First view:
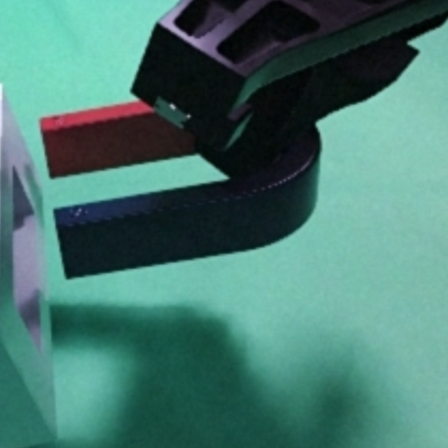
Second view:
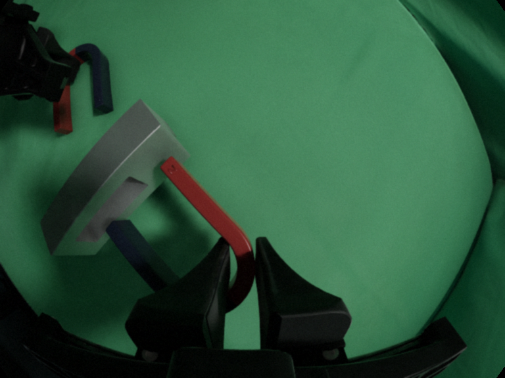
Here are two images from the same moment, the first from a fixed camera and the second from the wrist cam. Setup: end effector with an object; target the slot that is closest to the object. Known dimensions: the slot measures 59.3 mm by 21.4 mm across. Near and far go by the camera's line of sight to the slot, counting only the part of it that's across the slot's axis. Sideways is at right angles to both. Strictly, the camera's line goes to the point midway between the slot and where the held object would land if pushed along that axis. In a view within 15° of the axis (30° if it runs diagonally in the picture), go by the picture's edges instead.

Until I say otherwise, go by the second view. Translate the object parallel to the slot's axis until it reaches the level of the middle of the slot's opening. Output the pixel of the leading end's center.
(136, 185)
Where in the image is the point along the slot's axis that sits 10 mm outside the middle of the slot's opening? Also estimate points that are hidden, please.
(116, 226)
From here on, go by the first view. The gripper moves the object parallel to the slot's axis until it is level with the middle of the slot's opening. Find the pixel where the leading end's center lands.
(25, 199)
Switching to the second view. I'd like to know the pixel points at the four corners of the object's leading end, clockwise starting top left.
(170, 155), (181, 163), (121, 227), (103, 229)
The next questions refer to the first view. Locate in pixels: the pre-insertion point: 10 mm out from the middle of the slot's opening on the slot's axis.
(59, 242)
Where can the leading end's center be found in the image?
(49, 192)
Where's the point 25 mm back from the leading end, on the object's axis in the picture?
(130, 179)
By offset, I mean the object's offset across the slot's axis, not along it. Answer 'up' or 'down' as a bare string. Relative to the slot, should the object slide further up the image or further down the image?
down
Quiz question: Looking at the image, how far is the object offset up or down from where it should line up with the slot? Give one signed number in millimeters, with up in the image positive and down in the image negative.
+14.8 mm
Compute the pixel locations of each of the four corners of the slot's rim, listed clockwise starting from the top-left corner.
(12, 162), (35, 213), (42, 358), (13, 303)
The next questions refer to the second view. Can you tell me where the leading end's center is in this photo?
(142, 195)
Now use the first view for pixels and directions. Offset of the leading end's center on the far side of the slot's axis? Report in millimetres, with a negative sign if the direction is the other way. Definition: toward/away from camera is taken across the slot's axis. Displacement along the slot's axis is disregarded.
20.8
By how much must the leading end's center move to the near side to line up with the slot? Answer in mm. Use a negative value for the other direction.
20.8
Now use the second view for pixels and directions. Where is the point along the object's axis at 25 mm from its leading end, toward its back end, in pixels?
(169, 228)
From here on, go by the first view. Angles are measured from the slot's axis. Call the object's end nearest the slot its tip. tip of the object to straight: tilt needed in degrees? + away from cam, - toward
+8°
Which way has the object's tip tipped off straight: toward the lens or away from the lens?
Toward the lens, by 8°.
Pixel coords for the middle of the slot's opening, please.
(26, 252)
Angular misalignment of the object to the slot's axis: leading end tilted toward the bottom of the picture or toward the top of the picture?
Up
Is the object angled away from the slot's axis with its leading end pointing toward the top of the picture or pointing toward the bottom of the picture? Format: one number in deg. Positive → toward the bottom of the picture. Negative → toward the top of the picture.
-6
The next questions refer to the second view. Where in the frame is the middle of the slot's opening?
(109, 213)
